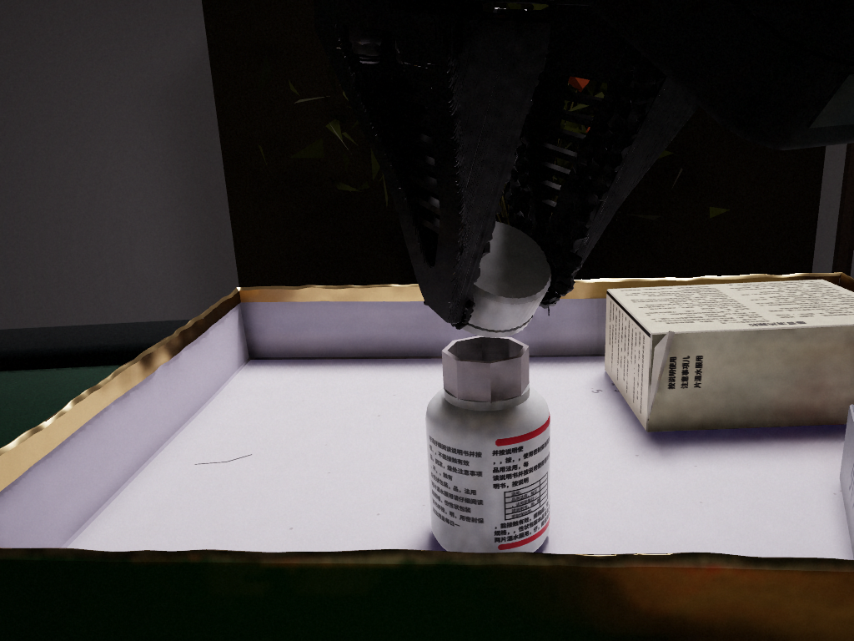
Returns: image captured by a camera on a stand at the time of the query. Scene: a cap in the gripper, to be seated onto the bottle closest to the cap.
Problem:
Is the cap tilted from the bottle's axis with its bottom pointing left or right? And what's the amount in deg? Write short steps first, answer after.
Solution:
Bottom at x=481, y=295
10 mm back along its center line: x=493, y=271
If it were straight, that would be at x=480, y=259
The difference has a component of 12.7 px right
At about 3.74 px/mm, that's 12.7 / 3.74 = 3.4 mm
Its top leans asin(3.4 / 10) = 20° that way, so its bottom points left
=> left, 20°
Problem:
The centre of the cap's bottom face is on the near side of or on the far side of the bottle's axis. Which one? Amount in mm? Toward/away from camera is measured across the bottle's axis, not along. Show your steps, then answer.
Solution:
Bottom at x=481, y=295, bottle at x=485, y=348
Gap along the axis ≈ 15.5 mm
Pushed straight on, it lands at x=483, y=348
Its miss has a component of 0.1 px to the far side
Scale that way ≈ 1.15 px/mm
Offset = 0.1 / 1.15 = 0.1 mm
=> far side, 0.1 mm
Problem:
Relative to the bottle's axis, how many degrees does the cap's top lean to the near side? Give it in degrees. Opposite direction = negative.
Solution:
+34
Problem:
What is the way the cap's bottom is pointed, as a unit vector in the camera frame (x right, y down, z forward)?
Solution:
[-0.26, 0.61, 0.75]
